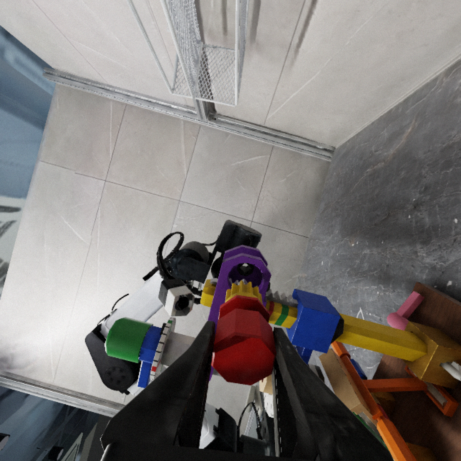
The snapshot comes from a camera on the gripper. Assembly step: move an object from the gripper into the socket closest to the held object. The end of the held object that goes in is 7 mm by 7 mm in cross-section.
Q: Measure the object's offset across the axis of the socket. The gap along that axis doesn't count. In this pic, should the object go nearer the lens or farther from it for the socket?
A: Nearer
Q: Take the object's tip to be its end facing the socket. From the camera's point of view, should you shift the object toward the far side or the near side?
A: The near side
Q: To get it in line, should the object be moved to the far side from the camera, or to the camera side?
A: To the camera side, 4 mm.
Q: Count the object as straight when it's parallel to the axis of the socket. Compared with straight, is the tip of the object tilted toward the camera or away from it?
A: The tip is tilted 5.8° toward the camera.
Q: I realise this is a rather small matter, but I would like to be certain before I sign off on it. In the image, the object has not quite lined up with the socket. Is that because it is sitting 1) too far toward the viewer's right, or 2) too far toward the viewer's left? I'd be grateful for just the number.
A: 2
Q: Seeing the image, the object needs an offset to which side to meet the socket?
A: The right
